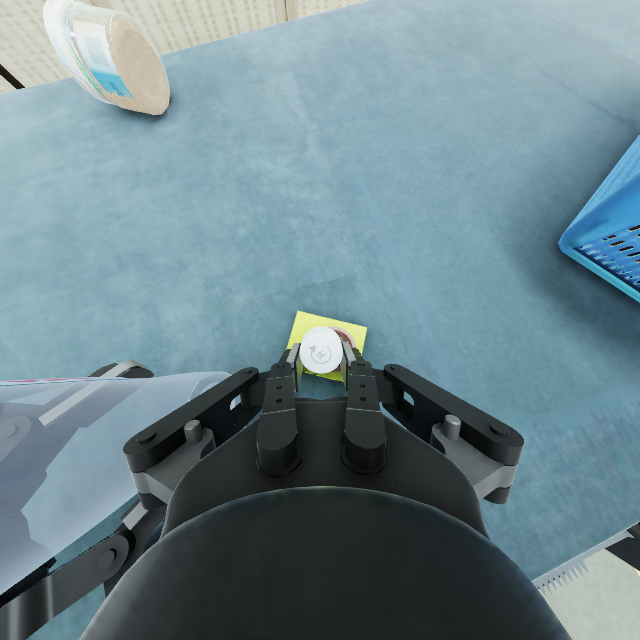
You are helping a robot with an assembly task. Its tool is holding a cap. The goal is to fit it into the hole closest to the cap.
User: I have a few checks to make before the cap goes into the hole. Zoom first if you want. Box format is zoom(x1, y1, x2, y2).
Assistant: zoom(260, 290, 370, 400)
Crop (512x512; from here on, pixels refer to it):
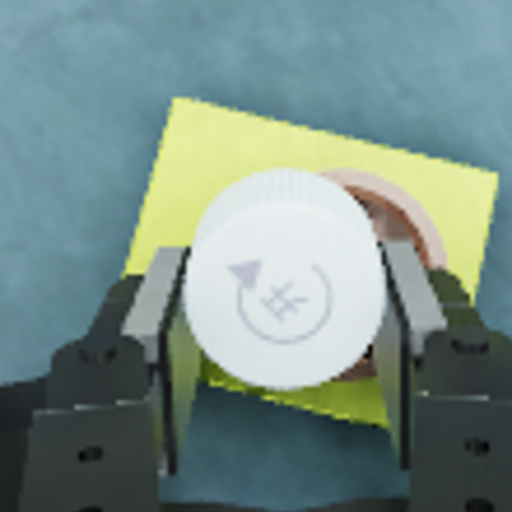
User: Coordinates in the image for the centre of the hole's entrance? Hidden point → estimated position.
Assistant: [343, 272]
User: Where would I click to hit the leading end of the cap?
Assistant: [284, 256]
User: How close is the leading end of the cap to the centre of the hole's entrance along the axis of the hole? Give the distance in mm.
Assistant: Hard to tell when looking along the axis: roughly 0 to 18 mm. A look from the side would settle it.
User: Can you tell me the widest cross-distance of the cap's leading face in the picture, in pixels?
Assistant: 183
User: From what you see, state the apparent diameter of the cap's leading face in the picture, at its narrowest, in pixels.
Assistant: 172
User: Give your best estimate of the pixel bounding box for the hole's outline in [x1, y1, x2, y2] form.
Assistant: [255, 185, 430, 362]
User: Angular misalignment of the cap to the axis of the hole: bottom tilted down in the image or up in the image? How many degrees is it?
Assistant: 26 deg up
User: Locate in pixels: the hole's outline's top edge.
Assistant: [341, 185]
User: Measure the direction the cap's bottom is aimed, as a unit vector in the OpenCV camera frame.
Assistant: [0.01, -0.22, 0.97]
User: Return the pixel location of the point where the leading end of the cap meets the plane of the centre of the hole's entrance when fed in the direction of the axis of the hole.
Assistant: [284, 263]
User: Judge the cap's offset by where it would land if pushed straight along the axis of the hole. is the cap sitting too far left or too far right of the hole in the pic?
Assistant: too far left
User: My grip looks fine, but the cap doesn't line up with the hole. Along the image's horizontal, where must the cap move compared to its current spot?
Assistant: To the right of it.
